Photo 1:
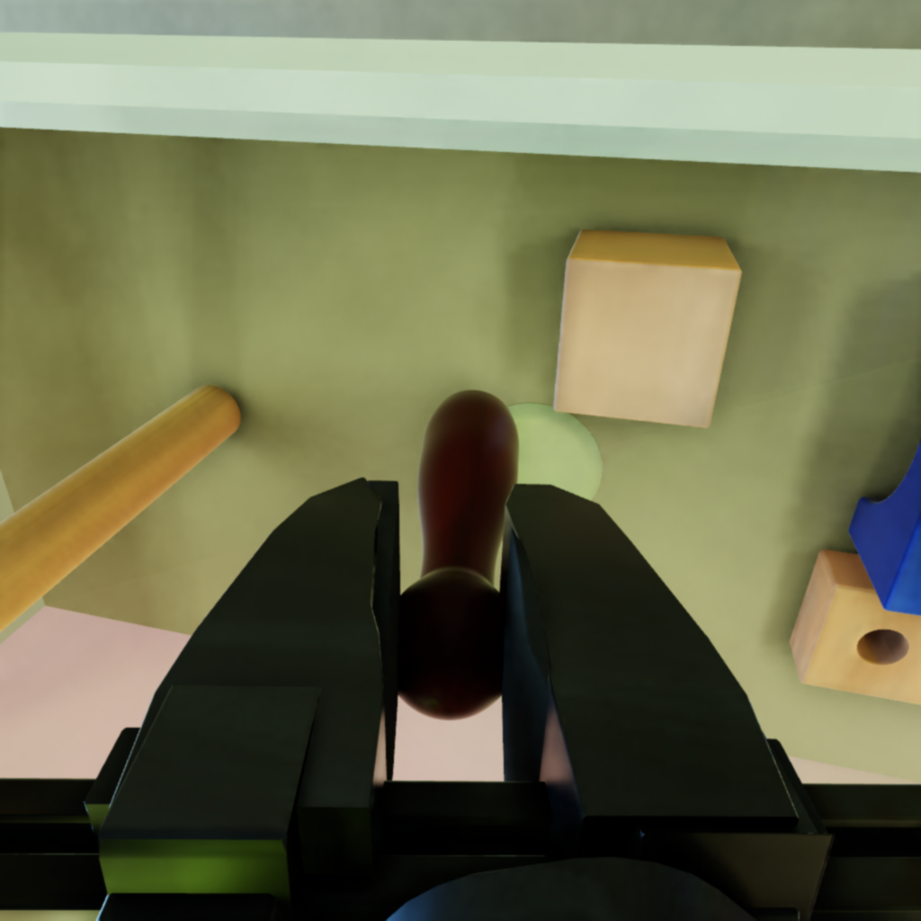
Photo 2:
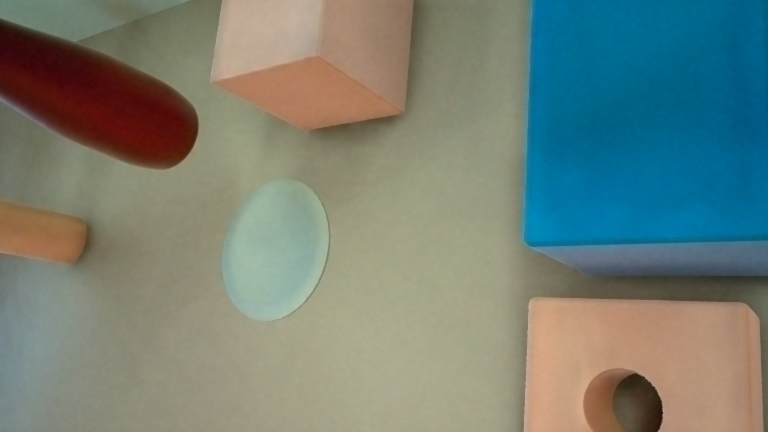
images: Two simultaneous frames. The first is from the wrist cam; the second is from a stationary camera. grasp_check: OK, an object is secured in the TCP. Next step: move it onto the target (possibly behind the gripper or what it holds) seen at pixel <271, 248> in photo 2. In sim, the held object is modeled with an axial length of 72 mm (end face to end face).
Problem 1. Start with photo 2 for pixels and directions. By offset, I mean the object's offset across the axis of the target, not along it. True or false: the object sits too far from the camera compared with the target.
True

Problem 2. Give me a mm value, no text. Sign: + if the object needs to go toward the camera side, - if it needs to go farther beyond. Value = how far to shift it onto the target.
16.1

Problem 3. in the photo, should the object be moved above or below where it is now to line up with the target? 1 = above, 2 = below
2

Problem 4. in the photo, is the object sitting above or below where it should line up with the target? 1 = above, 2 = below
1

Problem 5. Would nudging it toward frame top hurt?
Yes

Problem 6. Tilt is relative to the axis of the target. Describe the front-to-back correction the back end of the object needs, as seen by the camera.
Leaning away from the camera

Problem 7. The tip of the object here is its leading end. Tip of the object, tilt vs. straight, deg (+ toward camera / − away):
-10°
